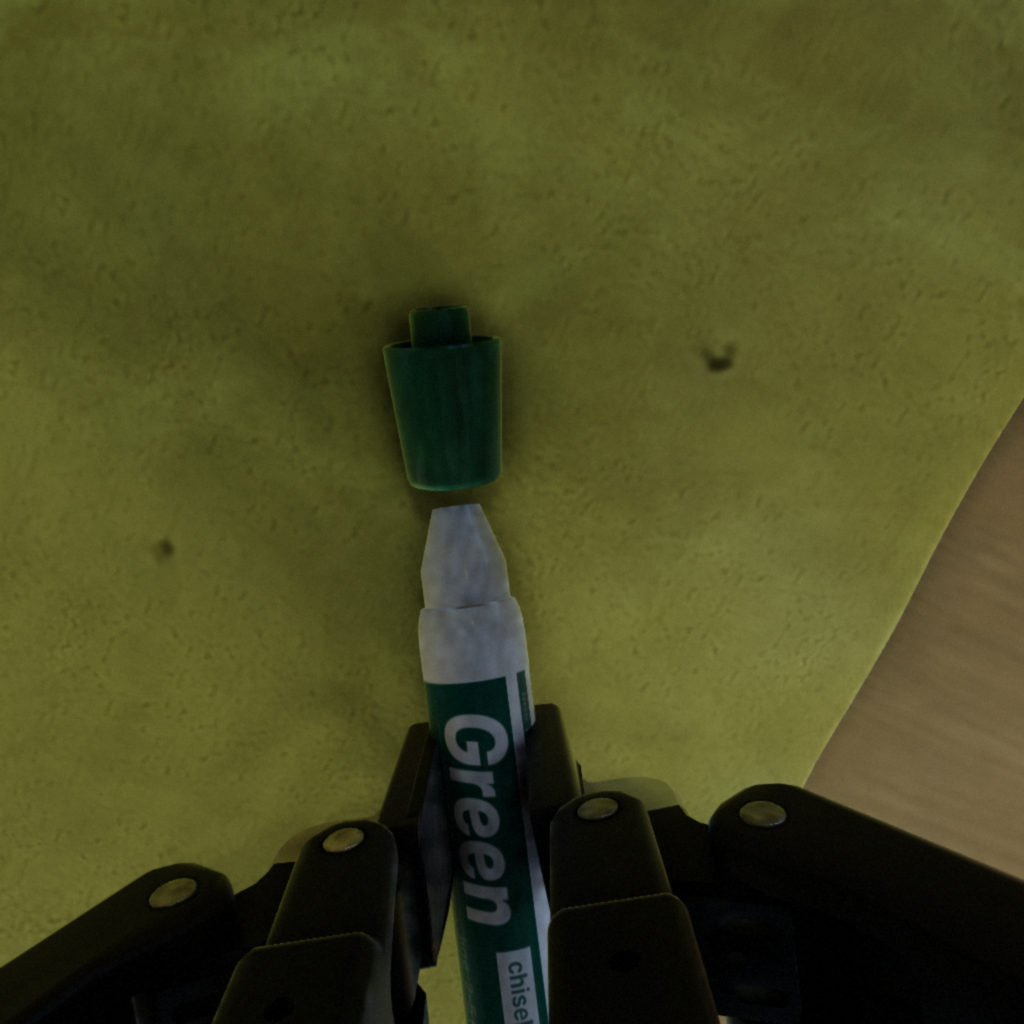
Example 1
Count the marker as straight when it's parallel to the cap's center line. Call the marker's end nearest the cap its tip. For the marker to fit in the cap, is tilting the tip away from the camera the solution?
No
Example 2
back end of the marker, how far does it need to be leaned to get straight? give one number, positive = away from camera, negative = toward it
+20°
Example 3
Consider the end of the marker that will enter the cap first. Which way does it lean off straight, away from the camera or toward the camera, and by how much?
Away from the camera, 20°
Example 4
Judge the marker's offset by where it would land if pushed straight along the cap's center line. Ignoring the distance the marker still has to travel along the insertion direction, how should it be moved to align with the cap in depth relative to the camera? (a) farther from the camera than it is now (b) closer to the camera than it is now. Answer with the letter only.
a
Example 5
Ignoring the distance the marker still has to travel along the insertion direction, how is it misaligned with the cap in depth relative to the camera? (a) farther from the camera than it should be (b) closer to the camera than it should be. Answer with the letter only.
b
